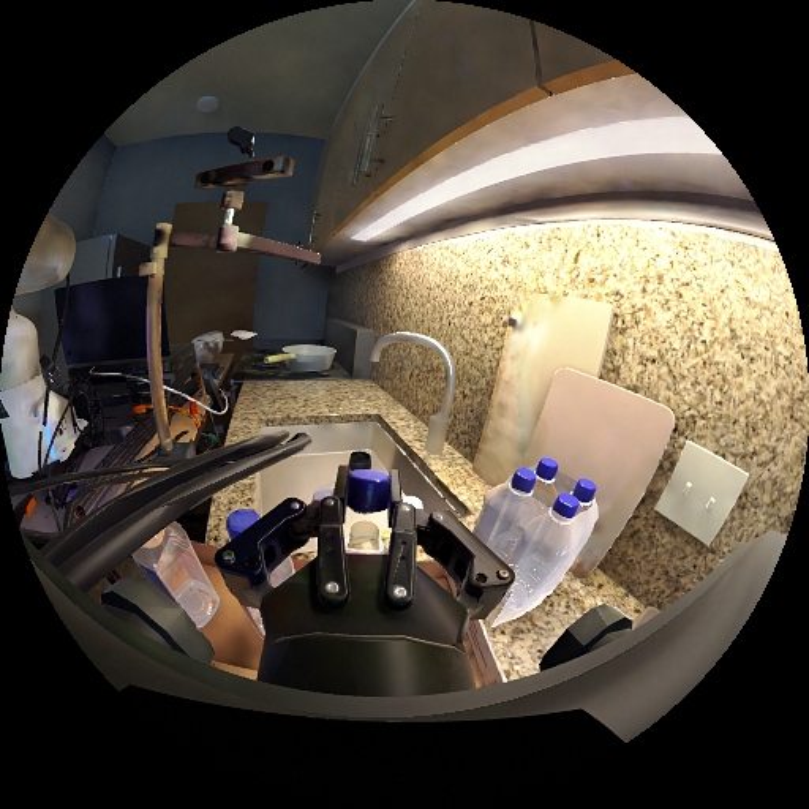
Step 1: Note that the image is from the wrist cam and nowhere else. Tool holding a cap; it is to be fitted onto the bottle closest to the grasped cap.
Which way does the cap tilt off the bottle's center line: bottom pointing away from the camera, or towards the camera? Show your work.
If it were straight, the cap would be seen about 50° from end-on
It's seen about 69° from end-on
Its upper end leans 69 - 50 = 19° away from the camera, so its bottom points towards the camera
Answer: Towards

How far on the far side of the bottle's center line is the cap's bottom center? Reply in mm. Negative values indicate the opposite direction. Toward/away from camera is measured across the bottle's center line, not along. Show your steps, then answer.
Bottom at (366, 504), bottle at (364, 530)
Gap along the axis ≈ 37.1 mm
Pushed straight on, it lands at (363, 540)
Its miss has a component of 10.5 px towards the camera
Scale that way ≈ 0.91 px/mm
Offset = 10.5 / 0.91 = 11.5 mm
Answer: -11.5
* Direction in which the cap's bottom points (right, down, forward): [-0.11, 0.99, -0.01]
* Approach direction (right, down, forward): [-0.14, 0.94, 0.33]
